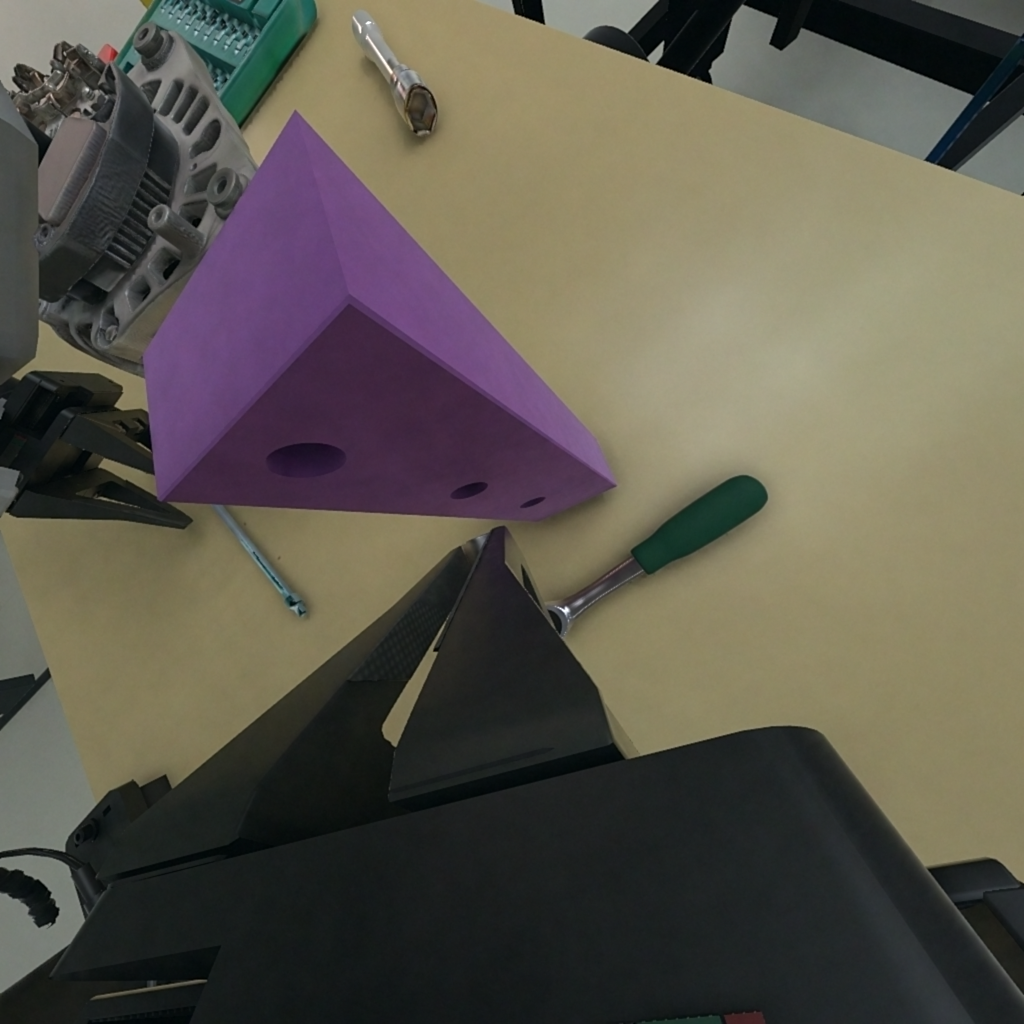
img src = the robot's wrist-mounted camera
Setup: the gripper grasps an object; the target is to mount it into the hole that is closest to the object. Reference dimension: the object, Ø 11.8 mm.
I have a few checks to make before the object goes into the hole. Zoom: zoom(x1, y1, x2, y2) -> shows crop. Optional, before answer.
zoom(410, 440, 520, 550)
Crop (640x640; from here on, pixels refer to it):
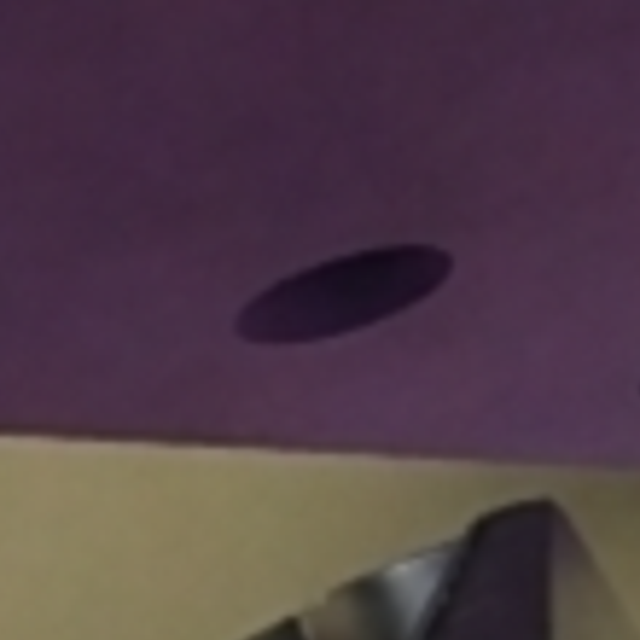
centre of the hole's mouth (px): [344, 296]
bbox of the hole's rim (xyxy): [232, 244, 453, 345]
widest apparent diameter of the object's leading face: 214 px
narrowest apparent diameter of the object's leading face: 9 px
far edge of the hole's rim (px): [355, 330]
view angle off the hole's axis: 71°
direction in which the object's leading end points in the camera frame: [-0.38, -0.92, 0.07]
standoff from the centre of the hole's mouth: 15.9 mm
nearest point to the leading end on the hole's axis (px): [432, 554]
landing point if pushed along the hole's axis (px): [306, 307]
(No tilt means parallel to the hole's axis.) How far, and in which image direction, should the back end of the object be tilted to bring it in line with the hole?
3° to the left
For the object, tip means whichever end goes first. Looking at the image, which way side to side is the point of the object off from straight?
Left
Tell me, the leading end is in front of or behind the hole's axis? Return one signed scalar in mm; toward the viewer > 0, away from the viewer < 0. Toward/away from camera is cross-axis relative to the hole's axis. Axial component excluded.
0.3
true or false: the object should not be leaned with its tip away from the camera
false
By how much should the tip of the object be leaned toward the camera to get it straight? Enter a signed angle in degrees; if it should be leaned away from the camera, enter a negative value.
-8°
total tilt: 9°
